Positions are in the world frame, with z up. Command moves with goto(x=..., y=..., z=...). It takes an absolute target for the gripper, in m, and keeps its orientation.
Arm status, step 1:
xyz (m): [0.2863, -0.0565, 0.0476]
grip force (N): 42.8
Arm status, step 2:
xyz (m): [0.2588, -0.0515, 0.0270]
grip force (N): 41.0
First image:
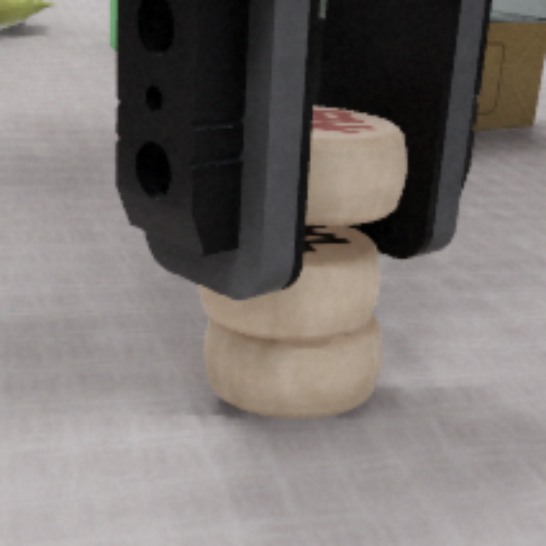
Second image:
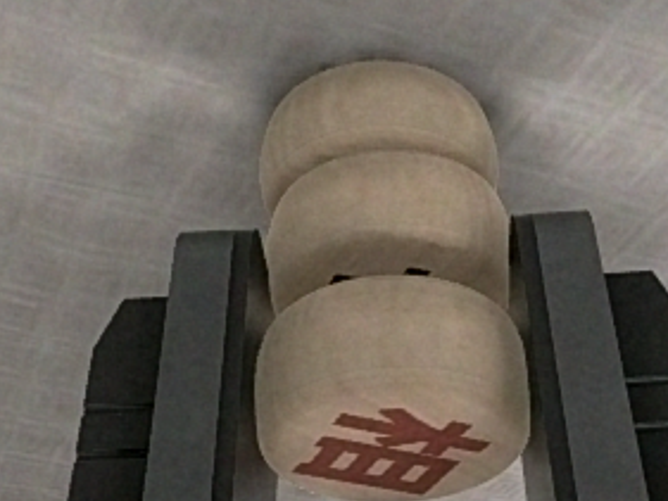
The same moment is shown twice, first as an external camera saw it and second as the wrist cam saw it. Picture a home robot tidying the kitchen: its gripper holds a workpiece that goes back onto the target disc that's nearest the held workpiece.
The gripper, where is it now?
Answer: [0.2588, -0.0515, 0.0270]
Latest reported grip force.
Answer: 41.0 N
